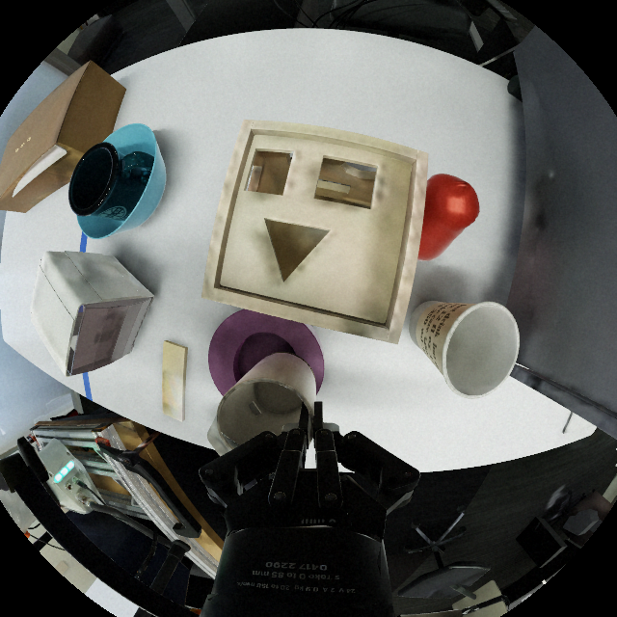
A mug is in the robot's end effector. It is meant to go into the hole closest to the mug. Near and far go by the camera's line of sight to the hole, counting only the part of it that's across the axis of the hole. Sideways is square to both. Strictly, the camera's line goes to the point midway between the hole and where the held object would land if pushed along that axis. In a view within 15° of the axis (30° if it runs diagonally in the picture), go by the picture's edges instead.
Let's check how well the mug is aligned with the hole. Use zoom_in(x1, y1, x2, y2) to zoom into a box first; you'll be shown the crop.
zoom_in(170, 250, 370, 450)
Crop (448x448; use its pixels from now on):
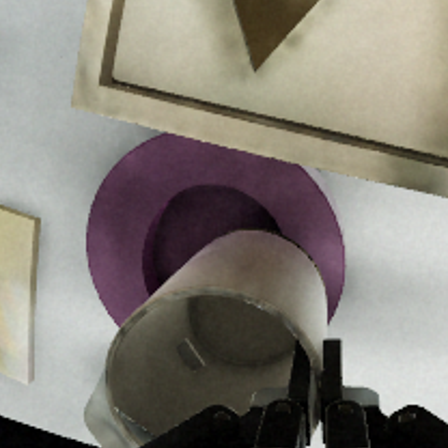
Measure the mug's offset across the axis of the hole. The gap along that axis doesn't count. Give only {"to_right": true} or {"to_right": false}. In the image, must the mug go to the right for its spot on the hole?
{"to_right": false}
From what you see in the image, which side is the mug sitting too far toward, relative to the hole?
The right
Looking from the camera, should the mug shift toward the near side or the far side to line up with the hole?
Near side
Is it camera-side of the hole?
No.
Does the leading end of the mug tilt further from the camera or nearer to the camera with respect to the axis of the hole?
further
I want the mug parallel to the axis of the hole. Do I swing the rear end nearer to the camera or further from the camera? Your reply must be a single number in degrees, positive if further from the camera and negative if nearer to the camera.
+5
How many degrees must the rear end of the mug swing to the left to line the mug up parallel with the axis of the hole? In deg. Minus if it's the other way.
-3
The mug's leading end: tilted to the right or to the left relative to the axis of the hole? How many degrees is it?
right, 3°
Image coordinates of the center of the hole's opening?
[208, 262]
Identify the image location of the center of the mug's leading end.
[249, 303]
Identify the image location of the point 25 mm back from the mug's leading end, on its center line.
[241, 319]
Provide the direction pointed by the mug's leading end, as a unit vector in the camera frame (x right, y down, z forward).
[0.06, -0.01, 1.00]
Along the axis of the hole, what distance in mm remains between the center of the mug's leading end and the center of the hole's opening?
Can't tell exactly at this size: roughly 0 to 24 mm. A closer look would help.
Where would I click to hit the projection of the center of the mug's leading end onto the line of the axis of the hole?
[206, 266]
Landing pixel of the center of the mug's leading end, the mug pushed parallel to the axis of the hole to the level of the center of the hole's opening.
[251, 299]
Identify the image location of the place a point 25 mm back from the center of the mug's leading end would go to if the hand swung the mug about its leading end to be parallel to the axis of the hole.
[241, 323]
